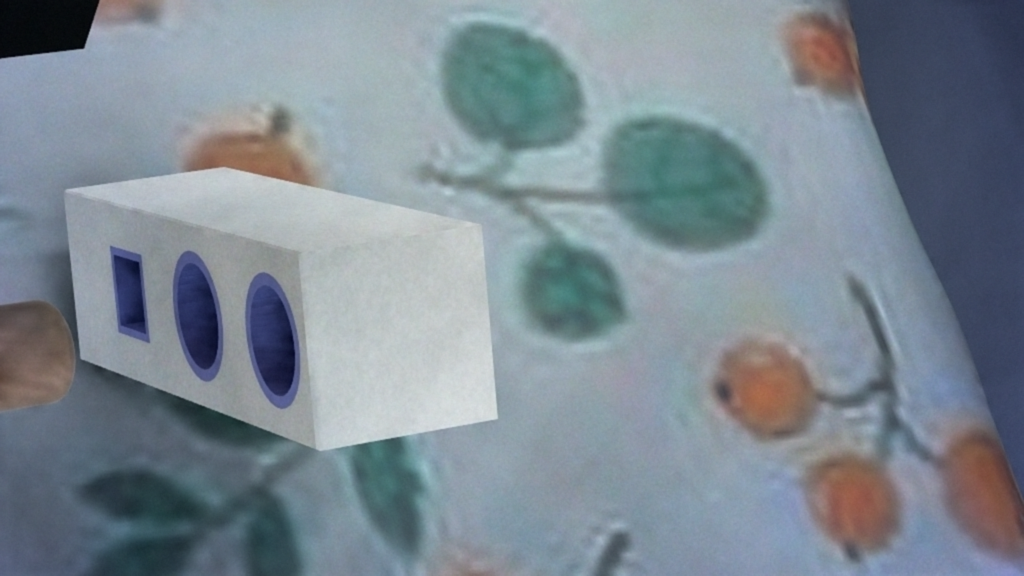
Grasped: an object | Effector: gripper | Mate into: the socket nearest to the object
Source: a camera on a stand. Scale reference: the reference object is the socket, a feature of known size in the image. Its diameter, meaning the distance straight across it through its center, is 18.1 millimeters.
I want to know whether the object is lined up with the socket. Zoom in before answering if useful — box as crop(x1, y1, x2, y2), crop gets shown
crop(0, 90, 340, 430)
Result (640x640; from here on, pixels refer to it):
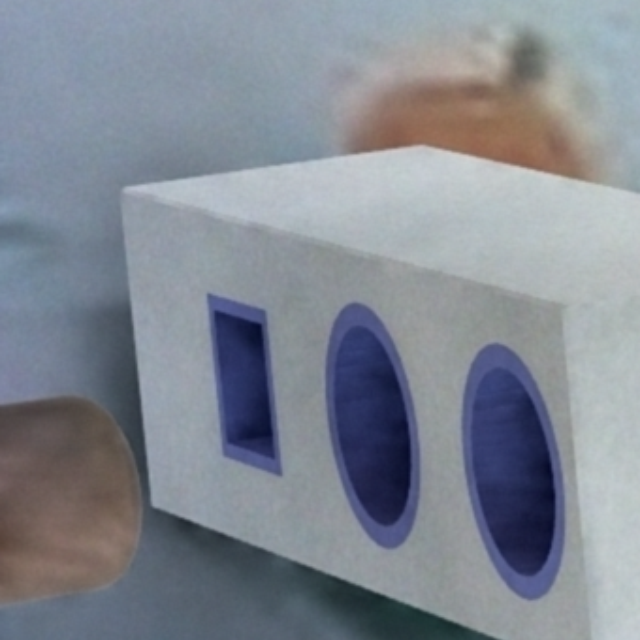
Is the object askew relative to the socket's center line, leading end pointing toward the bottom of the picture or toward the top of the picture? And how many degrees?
Down, 0.1°
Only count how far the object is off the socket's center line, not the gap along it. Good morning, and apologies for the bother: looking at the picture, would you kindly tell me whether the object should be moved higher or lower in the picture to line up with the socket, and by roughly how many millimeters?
Higher, by 1.7 mm
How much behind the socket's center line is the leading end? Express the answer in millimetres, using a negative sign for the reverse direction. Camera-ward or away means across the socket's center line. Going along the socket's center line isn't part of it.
-5.1
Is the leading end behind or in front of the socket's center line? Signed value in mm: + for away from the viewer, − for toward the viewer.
-5.1
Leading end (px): (129, 484)
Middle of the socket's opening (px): (372, 425)
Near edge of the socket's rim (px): (407, 420)
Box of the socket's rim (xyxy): [334, 325, 411, 526]
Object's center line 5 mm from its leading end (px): (75, 493)
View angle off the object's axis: 71.7°
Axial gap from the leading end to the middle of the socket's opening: 24.9 mm
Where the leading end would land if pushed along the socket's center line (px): (395, 441)
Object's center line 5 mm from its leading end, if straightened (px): (75, 493)
